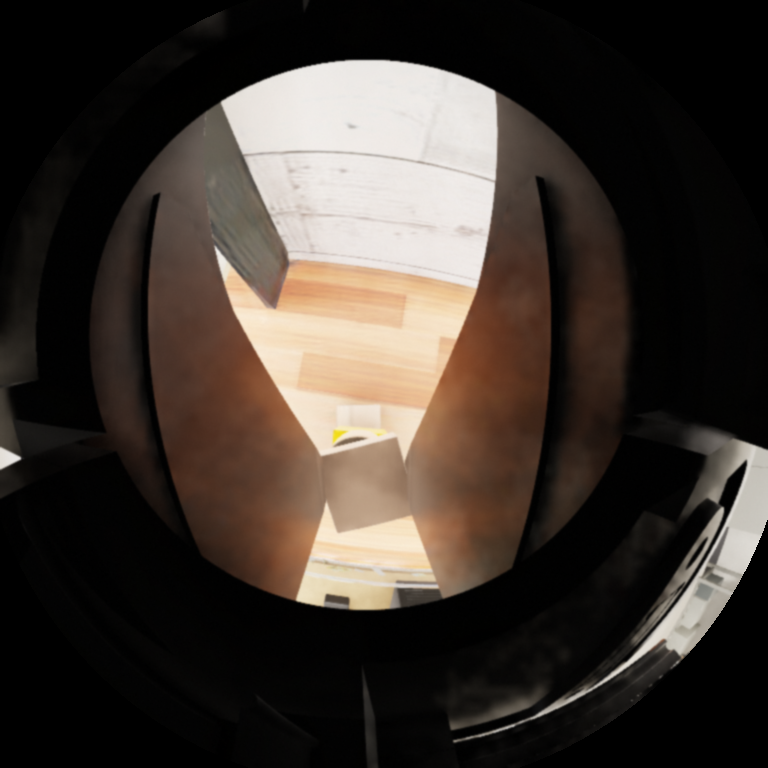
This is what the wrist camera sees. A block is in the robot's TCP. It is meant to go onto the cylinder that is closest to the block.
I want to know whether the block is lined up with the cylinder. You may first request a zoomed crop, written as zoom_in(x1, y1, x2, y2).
zoom_in(290, 390, 450, 550)
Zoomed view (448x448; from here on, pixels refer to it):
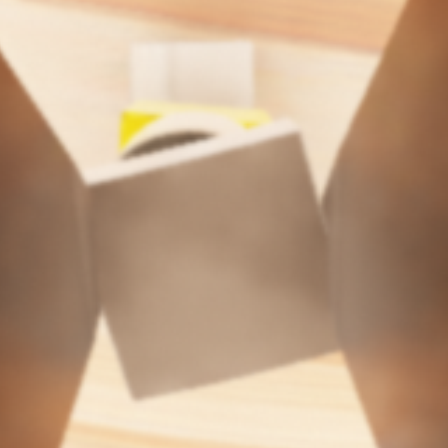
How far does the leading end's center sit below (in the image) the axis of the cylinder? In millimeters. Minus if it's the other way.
+0.4
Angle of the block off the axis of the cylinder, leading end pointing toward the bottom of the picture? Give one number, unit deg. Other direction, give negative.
0
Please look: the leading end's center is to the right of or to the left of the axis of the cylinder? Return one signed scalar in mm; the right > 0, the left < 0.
+3.2
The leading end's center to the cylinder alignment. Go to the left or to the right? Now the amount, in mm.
Left, 3.2 mm
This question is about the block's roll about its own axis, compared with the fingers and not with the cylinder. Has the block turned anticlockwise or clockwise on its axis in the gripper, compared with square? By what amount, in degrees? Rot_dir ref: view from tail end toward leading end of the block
Anticlockwise, 13°
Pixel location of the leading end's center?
x=213, y=243
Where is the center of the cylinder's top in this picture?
x=191, y=232
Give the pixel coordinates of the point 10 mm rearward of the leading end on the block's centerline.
x=213, y=264
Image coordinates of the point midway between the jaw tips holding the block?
x=205, y=239
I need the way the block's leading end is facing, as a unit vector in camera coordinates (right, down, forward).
[-0.06, 0.07, 1.00]
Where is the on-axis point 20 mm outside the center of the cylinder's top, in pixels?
x=186, y=272
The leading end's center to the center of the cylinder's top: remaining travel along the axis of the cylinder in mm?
Unclear when looking along the axis: probably 0 to 8 mm. A look from the side would help.
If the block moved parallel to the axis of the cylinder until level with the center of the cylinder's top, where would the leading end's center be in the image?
x=213, y=235
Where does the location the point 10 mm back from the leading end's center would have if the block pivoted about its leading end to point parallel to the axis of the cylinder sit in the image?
x=213, y=263
